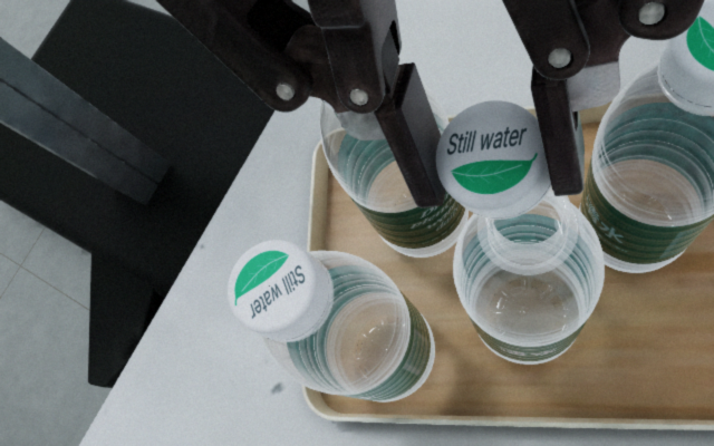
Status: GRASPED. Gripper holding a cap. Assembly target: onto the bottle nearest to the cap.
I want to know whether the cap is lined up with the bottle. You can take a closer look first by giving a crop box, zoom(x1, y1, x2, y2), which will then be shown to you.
zoom(340, 60, 610, 330)
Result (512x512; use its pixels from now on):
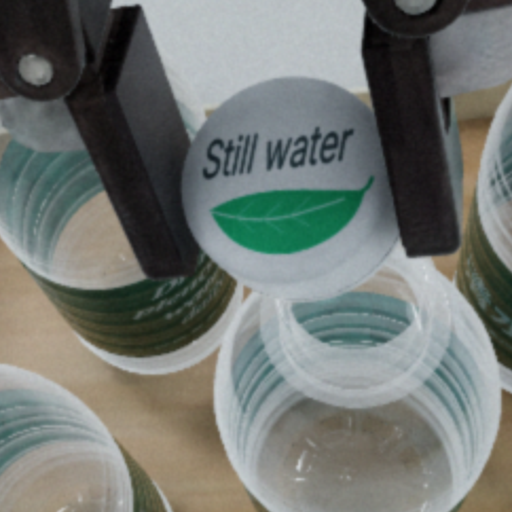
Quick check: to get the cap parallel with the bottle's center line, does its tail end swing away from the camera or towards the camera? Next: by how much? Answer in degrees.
away, 10 degrees
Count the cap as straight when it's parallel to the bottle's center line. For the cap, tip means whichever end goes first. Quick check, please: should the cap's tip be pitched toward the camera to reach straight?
Yes
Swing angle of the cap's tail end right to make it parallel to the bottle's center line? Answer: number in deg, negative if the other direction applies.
11
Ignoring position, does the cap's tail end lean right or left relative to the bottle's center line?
left
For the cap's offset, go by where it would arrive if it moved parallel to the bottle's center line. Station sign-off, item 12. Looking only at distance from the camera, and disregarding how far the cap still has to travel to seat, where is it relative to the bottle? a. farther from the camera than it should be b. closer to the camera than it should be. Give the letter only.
a
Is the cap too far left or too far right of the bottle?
left
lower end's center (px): [305, 200]
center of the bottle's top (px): [354, 284]
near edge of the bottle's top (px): [358, 361]
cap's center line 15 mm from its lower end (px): [282, 179]
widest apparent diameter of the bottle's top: 165 px
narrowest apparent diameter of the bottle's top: 149 px
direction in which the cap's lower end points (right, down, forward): [0.43, 0.13, 0.89]
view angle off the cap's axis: 18 degrees
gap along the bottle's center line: 8.2 mm
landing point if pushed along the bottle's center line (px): [306, 220]
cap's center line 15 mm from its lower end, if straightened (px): [301, 160]
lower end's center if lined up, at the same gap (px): [354, 266]
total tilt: 15 degrees
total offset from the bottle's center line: 13.5 mm
